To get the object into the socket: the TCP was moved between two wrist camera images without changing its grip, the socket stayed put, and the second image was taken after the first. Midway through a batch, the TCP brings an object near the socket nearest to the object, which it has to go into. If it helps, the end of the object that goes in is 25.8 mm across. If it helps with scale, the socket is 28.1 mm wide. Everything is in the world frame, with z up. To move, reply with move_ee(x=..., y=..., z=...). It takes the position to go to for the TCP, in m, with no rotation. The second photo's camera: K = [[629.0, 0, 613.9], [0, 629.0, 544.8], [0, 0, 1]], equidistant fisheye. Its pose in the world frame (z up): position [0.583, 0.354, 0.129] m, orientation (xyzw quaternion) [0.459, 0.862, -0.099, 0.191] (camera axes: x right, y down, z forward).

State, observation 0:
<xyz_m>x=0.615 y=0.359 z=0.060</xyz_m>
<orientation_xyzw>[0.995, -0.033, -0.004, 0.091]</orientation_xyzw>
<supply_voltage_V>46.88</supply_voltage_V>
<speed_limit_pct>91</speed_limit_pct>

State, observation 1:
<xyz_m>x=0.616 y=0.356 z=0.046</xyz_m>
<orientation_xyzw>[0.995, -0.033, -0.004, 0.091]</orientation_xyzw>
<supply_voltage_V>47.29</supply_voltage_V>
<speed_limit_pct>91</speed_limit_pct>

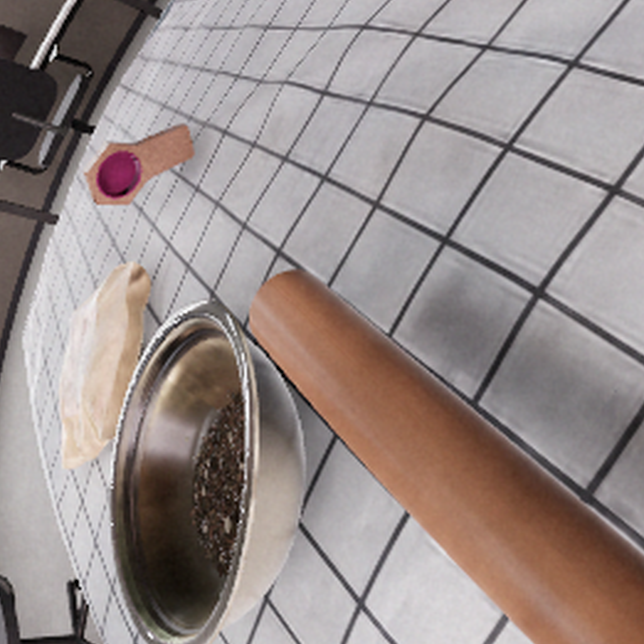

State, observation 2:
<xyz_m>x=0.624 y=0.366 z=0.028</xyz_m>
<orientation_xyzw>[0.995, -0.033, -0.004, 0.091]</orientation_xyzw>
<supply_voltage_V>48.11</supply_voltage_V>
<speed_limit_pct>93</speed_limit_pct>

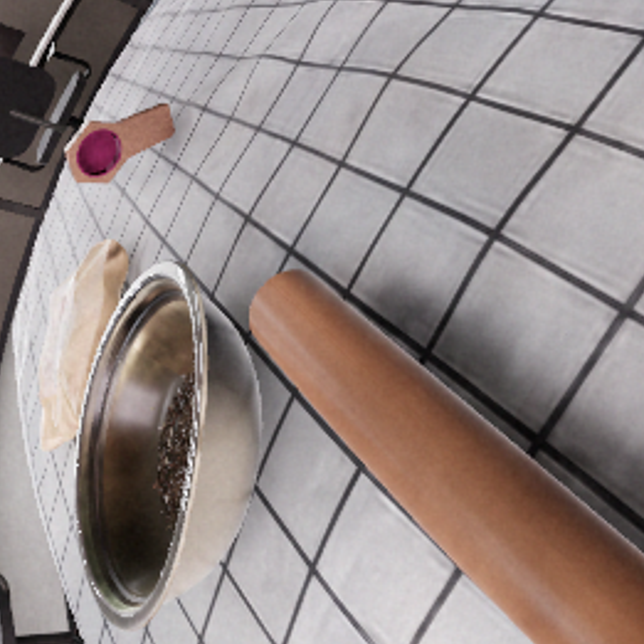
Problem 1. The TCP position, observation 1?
x=0.616 y=0.356 z=0.046
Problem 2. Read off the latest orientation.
[0.995, -0.033, -0.004, 0.091]
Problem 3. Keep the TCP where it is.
move_ee(x=0.624, y=0.366, z=0.028)
